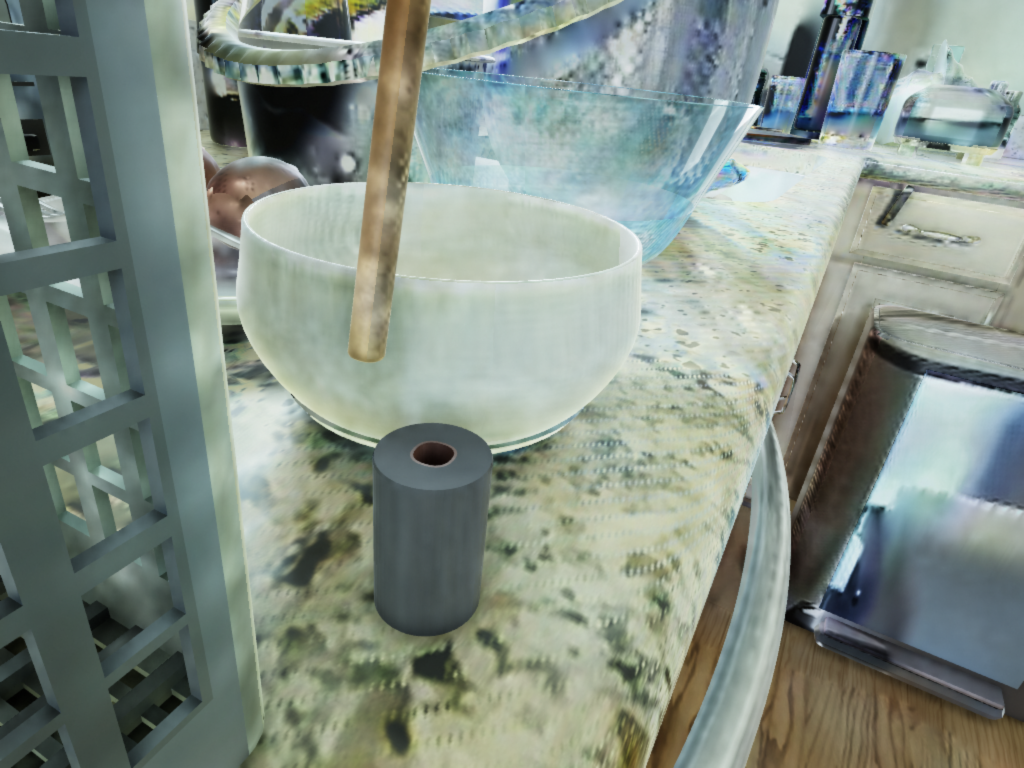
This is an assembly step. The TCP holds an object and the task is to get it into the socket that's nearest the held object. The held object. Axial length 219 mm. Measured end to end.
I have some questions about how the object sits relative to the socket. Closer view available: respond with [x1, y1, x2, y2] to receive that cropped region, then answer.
[200, 260, 590, 650]
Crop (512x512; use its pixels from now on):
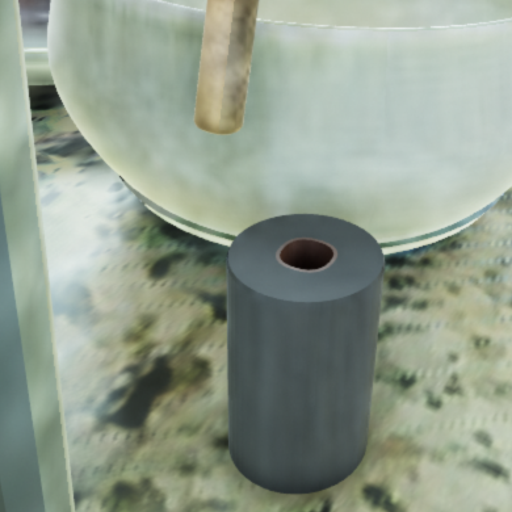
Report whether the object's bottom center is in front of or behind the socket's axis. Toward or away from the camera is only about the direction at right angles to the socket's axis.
In front
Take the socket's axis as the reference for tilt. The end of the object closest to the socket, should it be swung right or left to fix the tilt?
It should be swung right.
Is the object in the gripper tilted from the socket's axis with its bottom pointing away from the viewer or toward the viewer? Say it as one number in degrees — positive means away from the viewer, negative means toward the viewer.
-10.4
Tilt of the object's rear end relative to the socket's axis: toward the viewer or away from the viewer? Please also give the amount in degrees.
10.4° away
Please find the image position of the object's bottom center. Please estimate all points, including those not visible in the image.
(217, 130)
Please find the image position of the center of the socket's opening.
(306, 254)
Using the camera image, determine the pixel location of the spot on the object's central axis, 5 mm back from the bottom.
(222, 87)
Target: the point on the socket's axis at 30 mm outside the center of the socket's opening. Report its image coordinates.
(316, 40)
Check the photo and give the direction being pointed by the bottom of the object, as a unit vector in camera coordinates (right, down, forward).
[-0.18, 0.94, 0.27]
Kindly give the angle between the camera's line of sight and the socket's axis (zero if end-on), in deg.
55.6
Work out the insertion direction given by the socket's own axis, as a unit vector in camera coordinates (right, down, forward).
[-0.10, 0.88, 0.46]
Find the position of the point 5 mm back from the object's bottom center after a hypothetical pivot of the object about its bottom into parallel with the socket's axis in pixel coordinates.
(217, 89)
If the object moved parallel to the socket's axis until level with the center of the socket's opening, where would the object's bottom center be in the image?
(220, 278)
